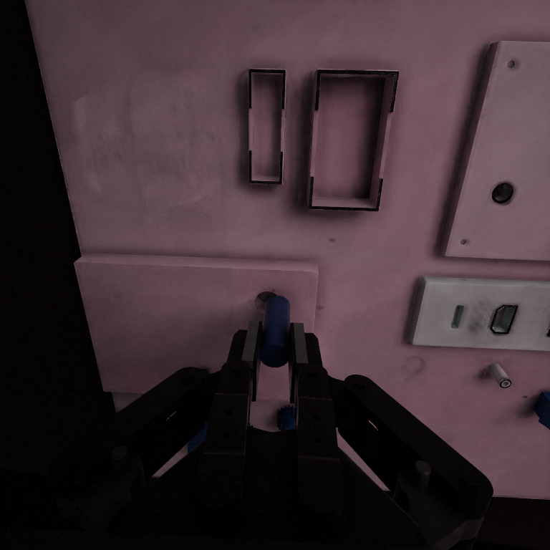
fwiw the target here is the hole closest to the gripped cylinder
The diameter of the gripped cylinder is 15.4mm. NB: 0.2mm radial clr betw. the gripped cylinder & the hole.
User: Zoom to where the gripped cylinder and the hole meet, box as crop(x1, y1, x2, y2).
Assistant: crop(230, 250, 340, 360)
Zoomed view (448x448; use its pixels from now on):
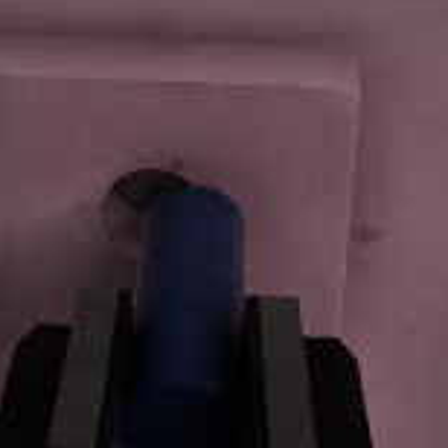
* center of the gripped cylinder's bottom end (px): (194, 227)
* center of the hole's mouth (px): (152, 216)
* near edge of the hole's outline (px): (156, 170)
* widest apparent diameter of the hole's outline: 104 px
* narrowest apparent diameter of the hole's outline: 90 px
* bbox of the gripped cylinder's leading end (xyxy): [143, 182, 246, 271]
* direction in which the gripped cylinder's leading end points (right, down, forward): [0.04, -0.43, 0.90]
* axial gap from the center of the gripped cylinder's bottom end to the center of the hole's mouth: 5.3 mm
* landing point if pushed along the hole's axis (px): (196, 210)

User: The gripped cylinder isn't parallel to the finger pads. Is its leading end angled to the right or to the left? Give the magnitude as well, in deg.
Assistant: right, 0.8°

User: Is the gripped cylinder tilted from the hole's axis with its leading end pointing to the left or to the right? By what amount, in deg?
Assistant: left, 0.1°

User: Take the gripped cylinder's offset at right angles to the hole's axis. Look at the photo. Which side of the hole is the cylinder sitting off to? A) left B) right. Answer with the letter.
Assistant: B

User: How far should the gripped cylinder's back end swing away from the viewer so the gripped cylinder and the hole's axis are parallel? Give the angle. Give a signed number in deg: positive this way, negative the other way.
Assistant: 0.3
